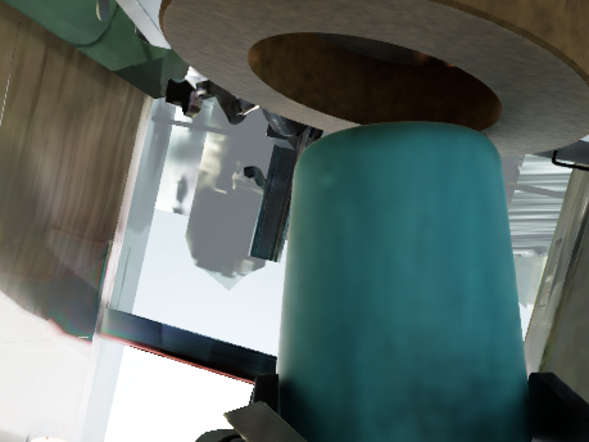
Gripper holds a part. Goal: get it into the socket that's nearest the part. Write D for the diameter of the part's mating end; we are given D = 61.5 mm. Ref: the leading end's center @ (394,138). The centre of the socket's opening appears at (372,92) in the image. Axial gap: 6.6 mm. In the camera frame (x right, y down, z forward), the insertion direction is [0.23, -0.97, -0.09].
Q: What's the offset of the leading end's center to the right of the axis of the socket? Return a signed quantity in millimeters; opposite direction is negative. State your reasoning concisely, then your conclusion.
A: Leading end at (394,138), socket at (372,92)
Gap along the axis ≈ 6.6 mm
Pushed straight in, it lands at (400,115)
Its miss has a component of 32.7 px to the right
Scale that way ≈ 3.64 px/mm
Offset = 32.7 / 3.64 = 9.0 mm
Final answer: 9.0

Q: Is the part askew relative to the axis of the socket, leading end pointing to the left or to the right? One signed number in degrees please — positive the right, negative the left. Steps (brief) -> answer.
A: Leading end at (394,138)
50 mm back along its center line: (396,311)
If it were straight, that would be at (352,307)
The difference has a component of 43.9 px to the right
At about 3.4 px/mm, that's 43.9 / 3.4 = 12.9 mm
Its back end leans asin(12.9 / 50) = 15° that way, so its leading end points to the left
Final answer: -15

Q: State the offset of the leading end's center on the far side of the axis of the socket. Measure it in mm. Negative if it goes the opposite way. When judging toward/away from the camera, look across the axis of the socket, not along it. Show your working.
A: Leading end at (394,138), socket at (372,92)
Gap along the axis ≈ 6.6 mm
Pushed straight in, it lands at (400,115)
Its miss has a component of 16.1 px further from the camera
Scale that way ≈ 1.11 px/mm
Offset = 16.1 / 1.11 = 14.5 mm
Final answer: 14.5
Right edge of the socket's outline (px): (498,121)
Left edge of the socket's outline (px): (248,64)
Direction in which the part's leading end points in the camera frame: [-0.03, -1.00, -0.09]
